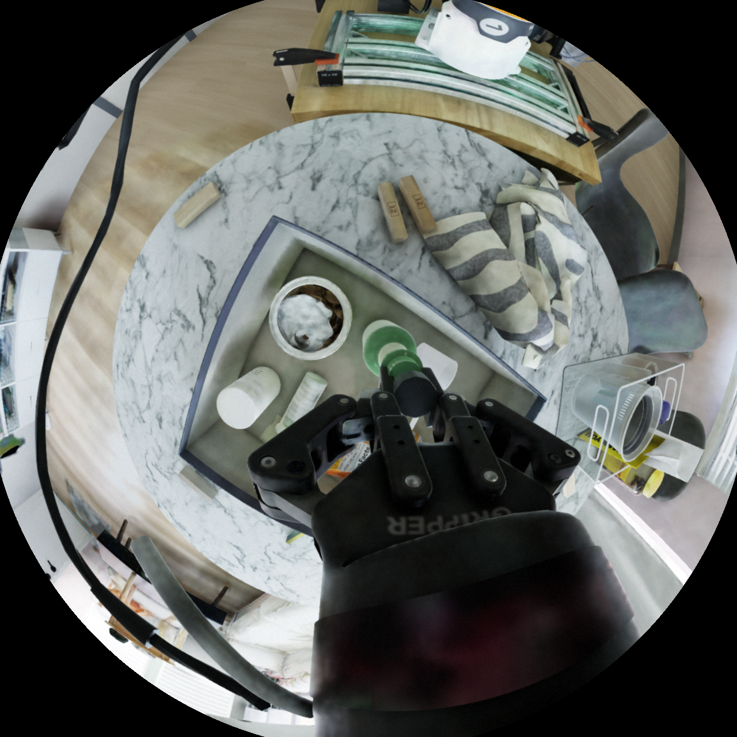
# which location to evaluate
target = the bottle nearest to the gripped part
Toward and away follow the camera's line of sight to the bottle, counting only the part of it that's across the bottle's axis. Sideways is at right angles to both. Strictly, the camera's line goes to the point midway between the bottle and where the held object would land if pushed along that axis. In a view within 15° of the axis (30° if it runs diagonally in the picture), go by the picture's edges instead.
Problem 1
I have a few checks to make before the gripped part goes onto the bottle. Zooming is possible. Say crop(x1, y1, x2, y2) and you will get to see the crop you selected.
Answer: crop(370, 320, 470, 420)
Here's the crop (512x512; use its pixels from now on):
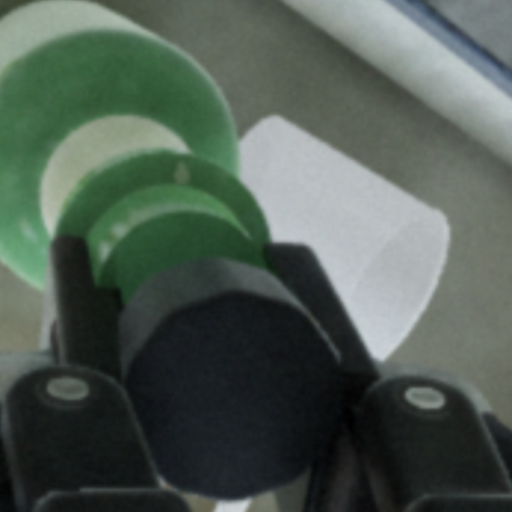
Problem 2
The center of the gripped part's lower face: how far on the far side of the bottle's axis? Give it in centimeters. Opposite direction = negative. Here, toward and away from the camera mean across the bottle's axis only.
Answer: 0.51
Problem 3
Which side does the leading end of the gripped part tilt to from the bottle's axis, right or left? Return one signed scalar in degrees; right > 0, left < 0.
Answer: 1
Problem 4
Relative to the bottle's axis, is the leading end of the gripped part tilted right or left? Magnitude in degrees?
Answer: 1° right
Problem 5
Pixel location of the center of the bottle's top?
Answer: (183, 298)
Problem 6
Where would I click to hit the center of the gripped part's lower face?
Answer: (209, 356)
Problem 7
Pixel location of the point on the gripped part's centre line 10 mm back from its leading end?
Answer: (225, 387)
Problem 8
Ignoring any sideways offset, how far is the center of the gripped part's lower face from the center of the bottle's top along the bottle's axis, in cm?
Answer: 0.62 cm
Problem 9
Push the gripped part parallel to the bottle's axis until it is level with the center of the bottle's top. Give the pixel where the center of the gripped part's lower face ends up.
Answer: (199, 339)
